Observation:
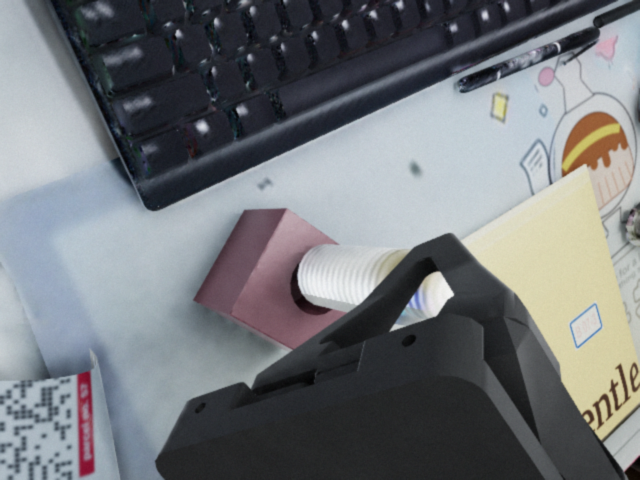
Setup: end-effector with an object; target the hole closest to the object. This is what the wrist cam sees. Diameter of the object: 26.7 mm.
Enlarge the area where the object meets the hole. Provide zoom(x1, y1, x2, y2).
zoom(240, 170, 470, 400)
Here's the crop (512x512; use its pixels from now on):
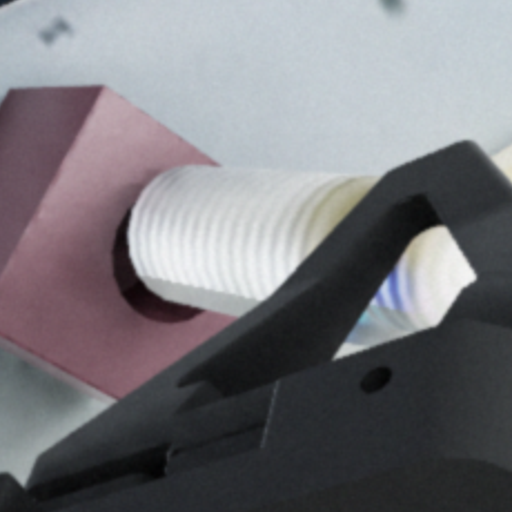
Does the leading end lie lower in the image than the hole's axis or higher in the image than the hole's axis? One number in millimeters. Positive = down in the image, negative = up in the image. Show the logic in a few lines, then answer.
Leading end at [183, 233], hole at [174, 254]
Gap along the axis ≈ 5.7 mm
Pushed straight in, it lands at [169, 230]
Its miss has a component of 21.8 px up in the image
Scale that way ≈ 5.0 px/mm
Offset = 21.8 / 5.0 = 4.4 mm
Answer: -4.4
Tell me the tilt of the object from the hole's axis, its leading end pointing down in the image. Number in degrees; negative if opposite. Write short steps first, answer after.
Leading end at [183, 233]
50 mm back along its center line: [341, 256]
If it were straight, that would be at [336, 259]
The difference has a component of 3.5 px up in the image
At about 6.15 px/mm, that's 3.5 / 6.15 = 0.6 mm
Its tail end leans asin(0.6 / 50) = 1° that way, so its leading end points down in the image
Answer: +1
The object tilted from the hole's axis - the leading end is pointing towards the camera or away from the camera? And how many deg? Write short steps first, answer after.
Leading end at [183, 233]
50 mm back along its center line: [341, 256]
If it were straight, that would be at [336, 259]
The difference has a component of 3.8 px away from the camera
At about 4.93 px/mm, that's 3.8 / 4.93 = 0.8 mm
Its tail end leans asin(0.8 / 50) = 1° that way, so its leading end points towards the camera
Answer: 1° towards
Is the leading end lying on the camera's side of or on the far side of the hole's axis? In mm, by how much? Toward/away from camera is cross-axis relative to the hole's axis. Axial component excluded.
2.2 mm to the camera's side
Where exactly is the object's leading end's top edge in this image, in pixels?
[194, 168]
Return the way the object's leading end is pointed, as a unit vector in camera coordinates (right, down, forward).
[-0.51, -0.02, 0.86]
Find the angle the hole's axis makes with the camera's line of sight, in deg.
30
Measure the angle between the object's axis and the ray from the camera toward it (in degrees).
31
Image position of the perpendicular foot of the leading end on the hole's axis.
[188, 256]
